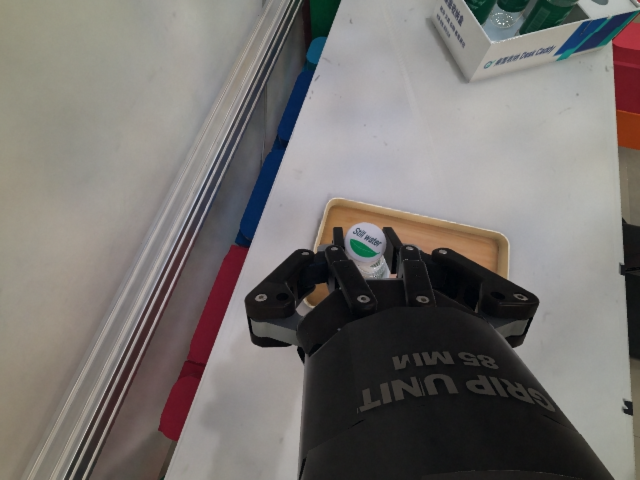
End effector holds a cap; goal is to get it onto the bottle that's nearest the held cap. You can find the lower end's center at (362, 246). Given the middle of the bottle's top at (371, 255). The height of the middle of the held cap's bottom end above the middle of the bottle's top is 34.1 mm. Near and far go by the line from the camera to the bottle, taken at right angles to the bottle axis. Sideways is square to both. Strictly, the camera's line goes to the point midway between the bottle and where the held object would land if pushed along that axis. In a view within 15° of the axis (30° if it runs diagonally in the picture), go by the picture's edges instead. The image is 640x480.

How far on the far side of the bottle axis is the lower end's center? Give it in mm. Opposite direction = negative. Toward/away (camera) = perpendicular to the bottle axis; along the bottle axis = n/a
-7.2

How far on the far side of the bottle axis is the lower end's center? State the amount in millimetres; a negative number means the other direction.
-7.2

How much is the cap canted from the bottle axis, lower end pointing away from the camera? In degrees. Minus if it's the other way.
1
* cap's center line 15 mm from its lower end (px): (365, 242)
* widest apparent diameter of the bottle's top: 28 px
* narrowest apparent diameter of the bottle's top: 26 px
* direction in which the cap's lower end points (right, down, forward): [0.02, 0.27, 0.96]
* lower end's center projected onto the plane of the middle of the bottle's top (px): (358, 256)
